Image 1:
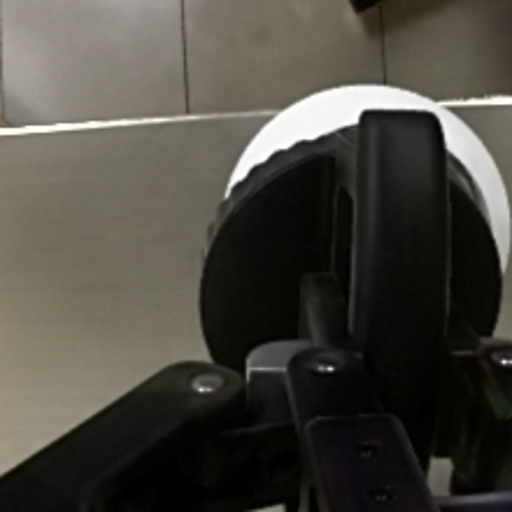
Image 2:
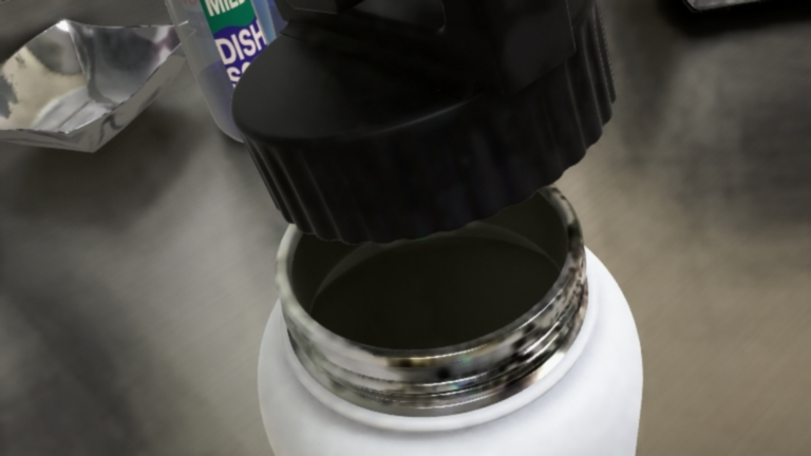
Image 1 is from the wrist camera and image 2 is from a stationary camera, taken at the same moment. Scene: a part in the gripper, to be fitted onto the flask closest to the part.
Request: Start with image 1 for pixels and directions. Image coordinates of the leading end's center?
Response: [341, 273]
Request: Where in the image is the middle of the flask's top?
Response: [377, 245]
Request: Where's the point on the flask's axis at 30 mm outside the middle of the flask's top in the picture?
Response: [387, 259]
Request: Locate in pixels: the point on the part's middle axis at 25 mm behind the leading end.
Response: [360, 308]
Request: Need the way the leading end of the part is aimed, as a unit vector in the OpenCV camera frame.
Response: [-0.07, -0.21, 0.98]
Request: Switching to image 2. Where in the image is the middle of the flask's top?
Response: [424, 237]
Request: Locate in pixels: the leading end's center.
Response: [437, 130]
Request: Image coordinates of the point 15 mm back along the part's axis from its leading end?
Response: [411, 64]
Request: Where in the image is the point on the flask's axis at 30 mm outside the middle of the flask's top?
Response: [403, 112]
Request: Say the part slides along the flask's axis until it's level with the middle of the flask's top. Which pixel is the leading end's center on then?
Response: [447, 203]
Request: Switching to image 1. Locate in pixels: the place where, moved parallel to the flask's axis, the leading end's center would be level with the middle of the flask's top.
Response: [338, 263]
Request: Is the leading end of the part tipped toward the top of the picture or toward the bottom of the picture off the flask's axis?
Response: up
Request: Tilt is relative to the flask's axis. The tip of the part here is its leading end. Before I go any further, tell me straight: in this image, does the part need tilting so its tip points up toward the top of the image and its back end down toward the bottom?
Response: No
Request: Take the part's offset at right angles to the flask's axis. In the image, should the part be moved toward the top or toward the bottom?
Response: Top
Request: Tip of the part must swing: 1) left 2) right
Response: 2
